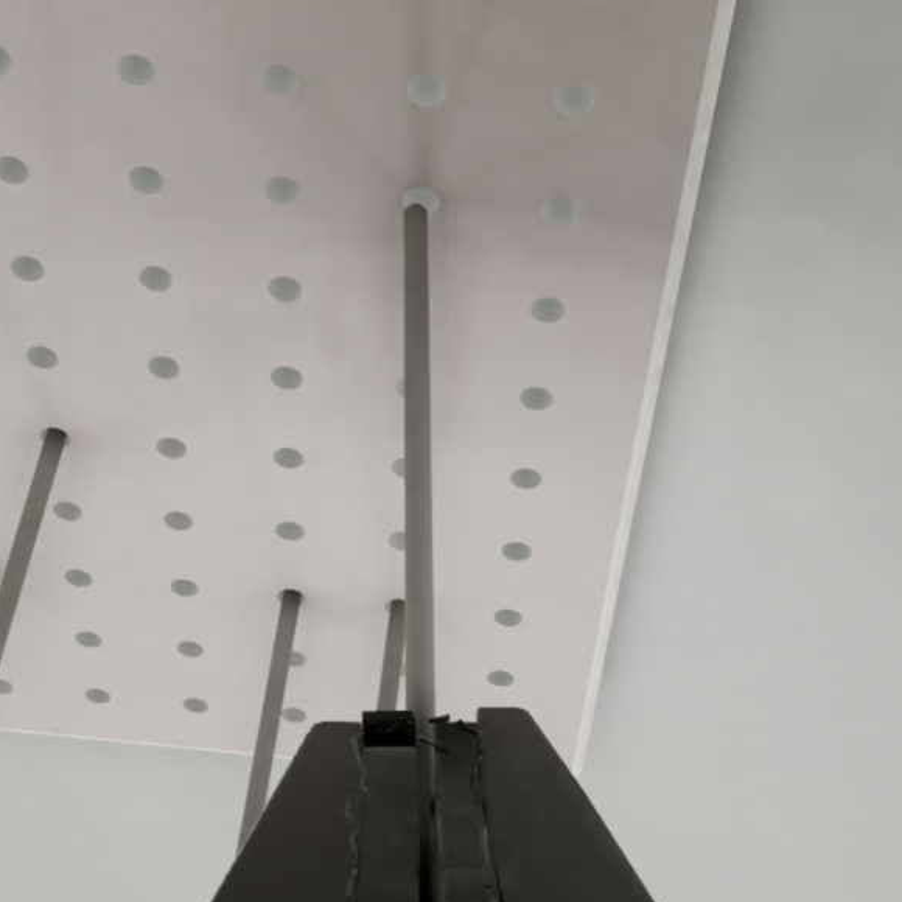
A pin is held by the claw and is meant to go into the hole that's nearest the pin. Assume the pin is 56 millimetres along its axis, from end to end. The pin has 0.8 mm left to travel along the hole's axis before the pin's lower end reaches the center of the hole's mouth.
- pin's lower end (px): (415, 207)
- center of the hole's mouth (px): (420, 201)
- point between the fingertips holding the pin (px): (422, 809)
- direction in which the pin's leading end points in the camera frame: [0.01, -0.77, 0.64]
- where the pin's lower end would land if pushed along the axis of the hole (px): (416, 200)
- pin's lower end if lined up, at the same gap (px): (419, 208)
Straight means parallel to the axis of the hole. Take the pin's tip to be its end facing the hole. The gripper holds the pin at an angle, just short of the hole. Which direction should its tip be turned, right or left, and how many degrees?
Right, 6 degrees
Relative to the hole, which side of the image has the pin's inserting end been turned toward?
Left
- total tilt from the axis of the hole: 6°
